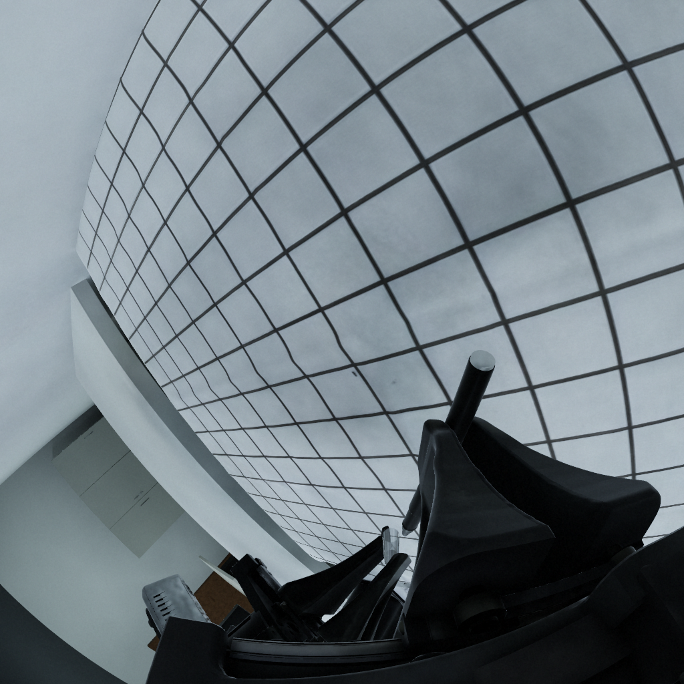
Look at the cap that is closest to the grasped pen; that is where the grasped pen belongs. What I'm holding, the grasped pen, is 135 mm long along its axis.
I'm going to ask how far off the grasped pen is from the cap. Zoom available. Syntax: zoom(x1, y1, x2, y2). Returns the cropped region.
zoom(370, 500, 470, 600)
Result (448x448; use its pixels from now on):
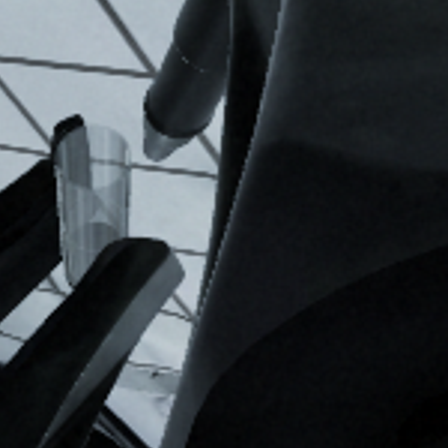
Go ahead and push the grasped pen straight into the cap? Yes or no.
No. Tilt the grasped pen's tail end 9 deg left and 5 deg to the far side, pivoting on its leading end. Shift the grasped pen 8.0 mm left. Then guide it straight in.
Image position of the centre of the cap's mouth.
(93, 157)
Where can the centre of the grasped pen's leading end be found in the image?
(156, 150)
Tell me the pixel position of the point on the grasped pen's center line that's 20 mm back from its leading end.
(186, 92)
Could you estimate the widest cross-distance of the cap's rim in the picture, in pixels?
70
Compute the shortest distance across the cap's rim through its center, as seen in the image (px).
61
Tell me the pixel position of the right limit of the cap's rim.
(128, 156)
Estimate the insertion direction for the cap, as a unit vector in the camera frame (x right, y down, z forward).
[0.12, 0.83, 0.54]
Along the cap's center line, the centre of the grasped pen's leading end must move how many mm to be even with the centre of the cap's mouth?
2.2 mm
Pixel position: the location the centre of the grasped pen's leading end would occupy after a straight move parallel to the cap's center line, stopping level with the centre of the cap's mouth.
(155, 157)
